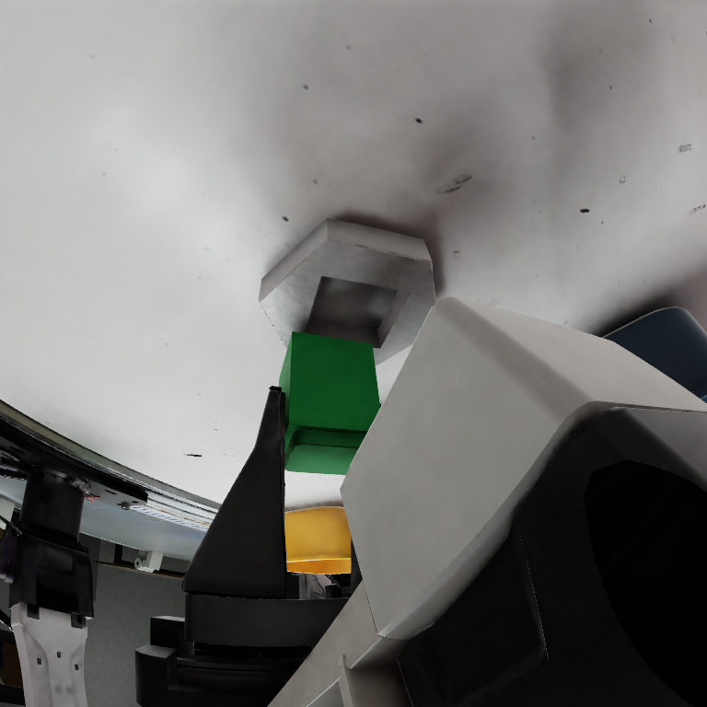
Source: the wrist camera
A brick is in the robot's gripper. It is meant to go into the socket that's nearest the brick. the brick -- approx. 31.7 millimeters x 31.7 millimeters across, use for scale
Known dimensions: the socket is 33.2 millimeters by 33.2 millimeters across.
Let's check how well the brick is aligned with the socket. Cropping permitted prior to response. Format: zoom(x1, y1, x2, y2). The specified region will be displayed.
zoom(190, 220, 460, 490)
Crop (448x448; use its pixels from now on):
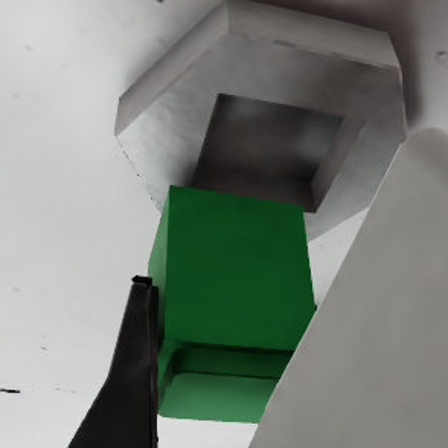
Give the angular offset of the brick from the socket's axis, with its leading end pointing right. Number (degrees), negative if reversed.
0
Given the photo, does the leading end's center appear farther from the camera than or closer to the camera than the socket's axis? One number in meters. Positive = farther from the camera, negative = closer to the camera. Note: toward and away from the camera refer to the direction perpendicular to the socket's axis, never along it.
0.0198
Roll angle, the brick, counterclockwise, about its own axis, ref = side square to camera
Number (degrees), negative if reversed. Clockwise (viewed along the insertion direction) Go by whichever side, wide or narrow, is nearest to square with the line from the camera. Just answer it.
-15
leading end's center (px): (220, 235)
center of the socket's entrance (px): (272, 159)
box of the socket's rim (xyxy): [187, 92, 366, 213]
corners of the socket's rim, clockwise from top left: (218, 92), (366, 119), (315, 213), (187, 196)
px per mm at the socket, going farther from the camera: 3.0
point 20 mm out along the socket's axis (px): (280, 229)
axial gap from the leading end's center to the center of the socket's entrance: 0.0057 m
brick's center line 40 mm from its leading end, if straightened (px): (227, 386)
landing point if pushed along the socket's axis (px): (220, 217)
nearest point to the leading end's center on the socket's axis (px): (274, 178)
